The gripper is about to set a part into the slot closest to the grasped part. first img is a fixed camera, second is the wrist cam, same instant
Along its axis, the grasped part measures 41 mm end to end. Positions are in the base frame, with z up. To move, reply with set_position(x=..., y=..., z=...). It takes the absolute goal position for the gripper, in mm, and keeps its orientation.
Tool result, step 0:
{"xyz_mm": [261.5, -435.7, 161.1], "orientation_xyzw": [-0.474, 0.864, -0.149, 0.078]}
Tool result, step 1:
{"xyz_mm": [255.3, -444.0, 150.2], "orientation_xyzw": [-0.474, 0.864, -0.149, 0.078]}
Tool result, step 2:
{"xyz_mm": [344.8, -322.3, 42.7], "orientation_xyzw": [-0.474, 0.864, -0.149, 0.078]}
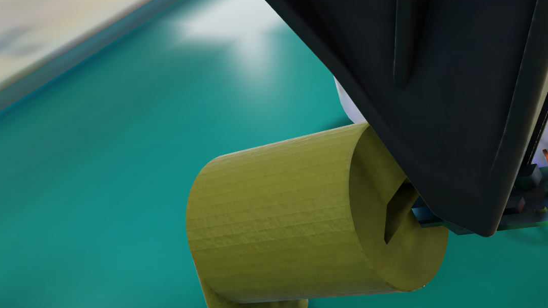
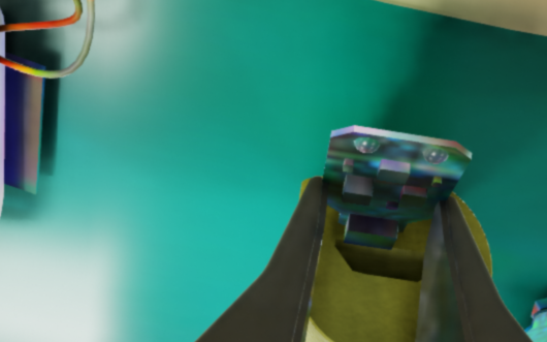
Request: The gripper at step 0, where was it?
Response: [261.5, -435.7, 161.1]

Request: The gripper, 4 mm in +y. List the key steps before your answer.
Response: Now at [344.8, -322.3, 42.7]
Move by [0.0, 4.0, 0.0]
x: 344.8 + 0.0 = 344.8
y: -322.3 + 4.0 = -318.3
z: 42.7 + 0.0 = 42.7
Final answer: set_position(x=344.8, y=-318.3, z=42.7)
